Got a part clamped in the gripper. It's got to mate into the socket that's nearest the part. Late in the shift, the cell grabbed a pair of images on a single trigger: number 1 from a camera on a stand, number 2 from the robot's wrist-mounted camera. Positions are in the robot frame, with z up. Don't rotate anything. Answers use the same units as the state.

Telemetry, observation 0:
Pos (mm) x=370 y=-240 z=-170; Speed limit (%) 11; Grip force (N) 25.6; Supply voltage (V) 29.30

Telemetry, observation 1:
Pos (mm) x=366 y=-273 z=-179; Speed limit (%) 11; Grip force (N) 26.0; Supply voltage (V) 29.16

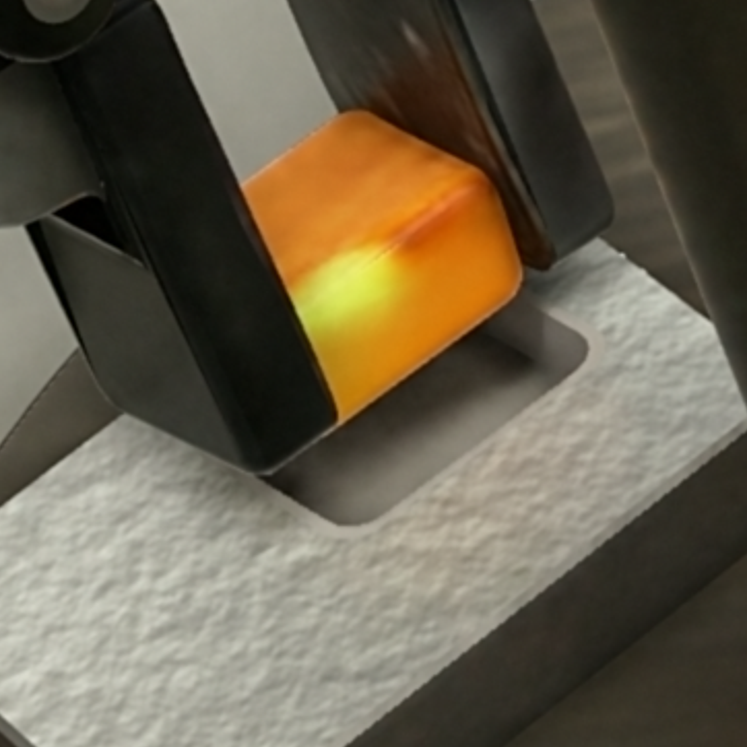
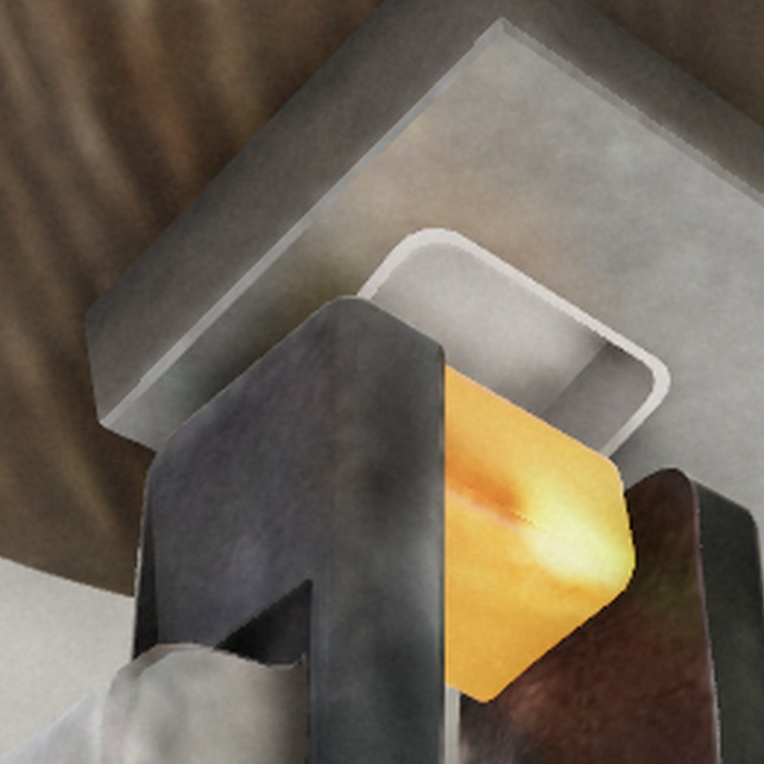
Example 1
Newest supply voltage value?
29.16 V
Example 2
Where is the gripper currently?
x=366 y=-273 z=-179
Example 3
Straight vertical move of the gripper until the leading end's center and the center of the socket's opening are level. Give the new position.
x=366 y=-273 z=-182
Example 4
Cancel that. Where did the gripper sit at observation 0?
x=370 y=-240 z=-170
